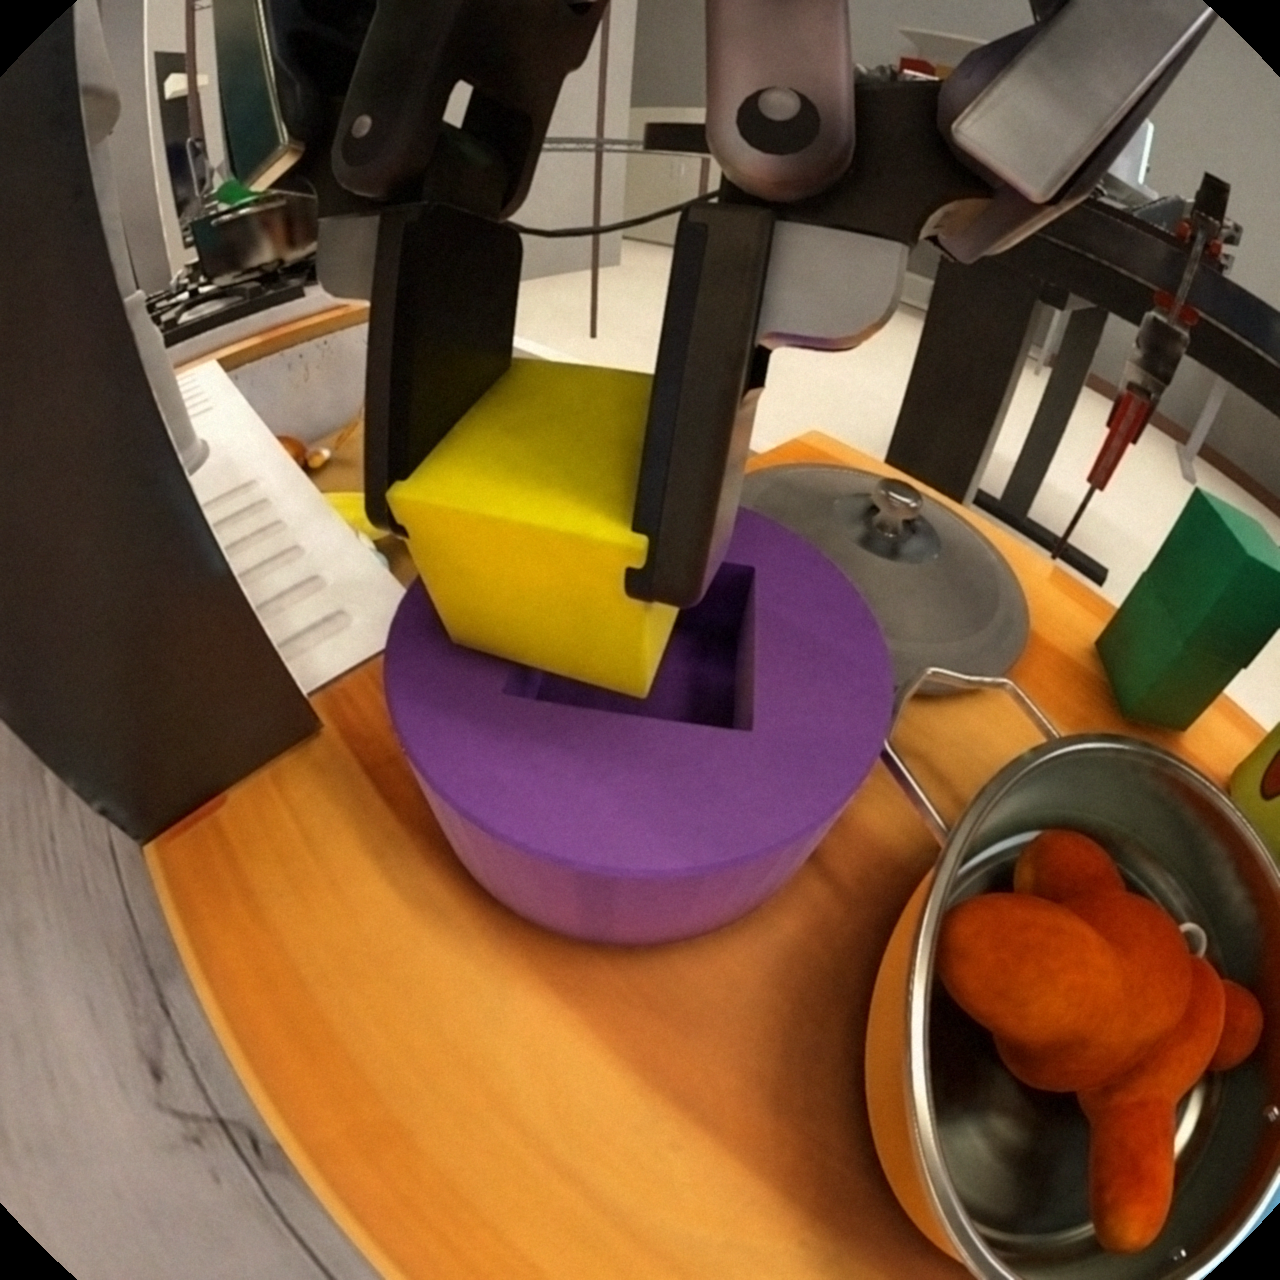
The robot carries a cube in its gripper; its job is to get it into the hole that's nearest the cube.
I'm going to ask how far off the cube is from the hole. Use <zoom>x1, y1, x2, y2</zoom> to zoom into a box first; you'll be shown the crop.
<zoom>260, 230, 850, 820</zoom>
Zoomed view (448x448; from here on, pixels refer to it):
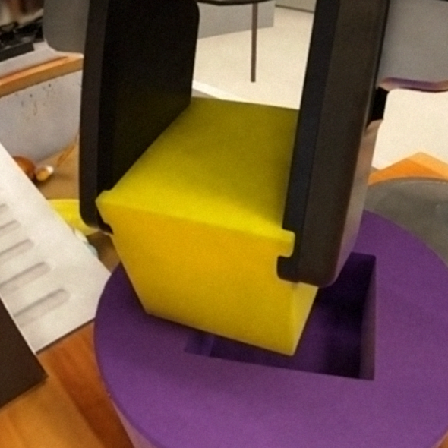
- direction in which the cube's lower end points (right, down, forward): [0.01, 0.55, 0.84]
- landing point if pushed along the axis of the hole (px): [245, 284]
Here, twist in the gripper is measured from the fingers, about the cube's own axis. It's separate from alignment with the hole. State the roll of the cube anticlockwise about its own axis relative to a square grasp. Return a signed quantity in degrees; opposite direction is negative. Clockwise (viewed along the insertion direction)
0.5
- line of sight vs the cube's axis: 38.9 degrees
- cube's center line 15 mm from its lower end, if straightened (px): [245, 206]
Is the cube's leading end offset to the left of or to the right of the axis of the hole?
left
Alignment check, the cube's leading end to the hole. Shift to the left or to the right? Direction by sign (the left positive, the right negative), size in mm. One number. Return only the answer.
-9.1
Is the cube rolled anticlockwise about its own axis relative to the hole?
no
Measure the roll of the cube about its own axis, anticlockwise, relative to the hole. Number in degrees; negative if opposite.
-10.0
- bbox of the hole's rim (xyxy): [183, 235, 375, 381]
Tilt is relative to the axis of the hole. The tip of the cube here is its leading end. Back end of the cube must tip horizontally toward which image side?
Right
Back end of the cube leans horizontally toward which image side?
Left
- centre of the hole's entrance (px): [291, 297]
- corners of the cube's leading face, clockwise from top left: [210, 206], [337, 234], [292, 357], [145, 313]
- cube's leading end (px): [245, 271]
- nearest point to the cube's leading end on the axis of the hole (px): [292, 284]
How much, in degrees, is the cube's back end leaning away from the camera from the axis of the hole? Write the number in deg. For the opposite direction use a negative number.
-10.0
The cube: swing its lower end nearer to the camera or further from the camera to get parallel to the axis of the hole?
nearer
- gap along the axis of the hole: 3.4 mm
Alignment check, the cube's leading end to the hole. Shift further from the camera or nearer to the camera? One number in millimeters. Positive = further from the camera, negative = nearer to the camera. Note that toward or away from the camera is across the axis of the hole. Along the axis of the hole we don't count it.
-3.3
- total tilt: 10.8 degrees
